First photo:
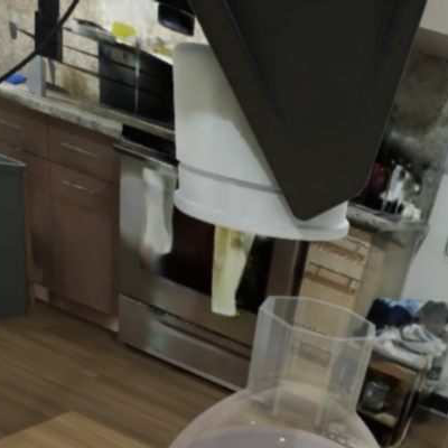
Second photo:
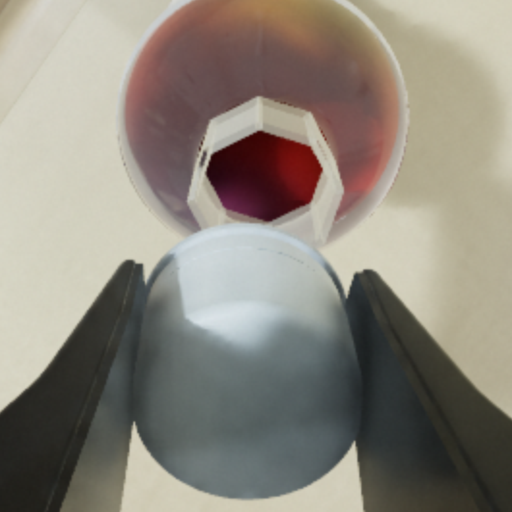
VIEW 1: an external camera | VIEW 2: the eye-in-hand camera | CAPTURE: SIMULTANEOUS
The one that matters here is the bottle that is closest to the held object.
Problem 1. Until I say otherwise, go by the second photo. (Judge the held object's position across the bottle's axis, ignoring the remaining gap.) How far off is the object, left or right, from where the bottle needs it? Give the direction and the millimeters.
3.4 mm left

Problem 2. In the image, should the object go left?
No

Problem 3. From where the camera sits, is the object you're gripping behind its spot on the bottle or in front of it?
Behind

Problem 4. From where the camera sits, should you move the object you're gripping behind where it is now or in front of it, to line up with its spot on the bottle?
In front

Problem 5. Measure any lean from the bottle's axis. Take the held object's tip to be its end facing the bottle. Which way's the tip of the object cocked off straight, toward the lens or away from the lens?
Toward
